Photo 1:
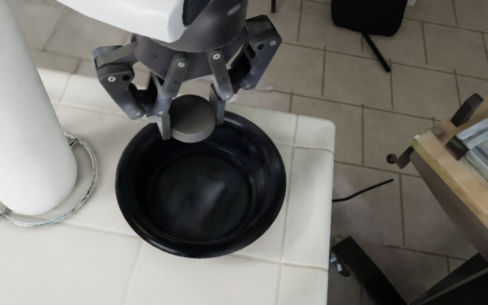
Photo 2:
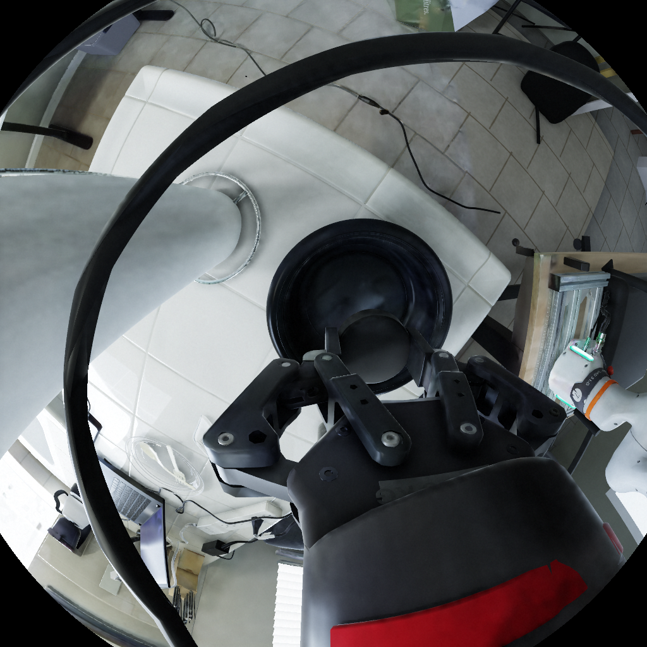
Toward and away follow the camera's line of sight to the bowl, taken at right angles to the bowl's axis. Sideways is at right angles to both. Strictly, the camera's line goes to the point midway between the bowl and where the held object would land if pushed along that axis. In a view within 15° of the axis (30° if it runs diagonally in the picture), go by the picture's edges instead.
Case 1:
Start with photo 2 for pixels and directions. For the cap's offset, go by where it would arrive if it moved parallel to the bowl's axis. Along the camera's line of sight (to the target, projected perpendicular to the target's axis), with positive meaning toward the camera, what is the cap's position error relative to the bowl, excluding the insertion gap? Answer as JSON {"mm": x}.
{"mm": 15}
